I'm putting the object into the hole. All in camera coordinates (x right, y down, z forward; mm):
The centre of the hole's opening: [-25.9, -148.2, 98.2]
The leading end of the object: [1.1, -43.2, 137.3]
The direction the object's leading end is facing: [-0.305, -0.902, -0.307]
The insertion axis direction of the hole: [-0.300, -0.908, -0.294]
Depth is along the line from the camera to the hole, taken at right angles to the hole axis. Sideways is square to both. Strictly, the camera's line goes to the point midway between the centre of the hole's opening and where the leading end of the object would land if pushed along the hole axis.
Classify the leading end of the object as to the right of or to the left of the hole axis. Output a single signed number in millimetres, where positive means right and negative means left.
-7.9
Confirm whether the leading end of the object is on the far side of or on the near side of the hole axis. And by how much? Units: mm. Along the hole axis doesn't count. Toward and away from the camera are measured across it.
4.5 mm to the far side
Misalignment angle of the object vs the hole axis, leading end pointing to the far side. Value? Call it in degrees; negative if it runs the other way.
-1
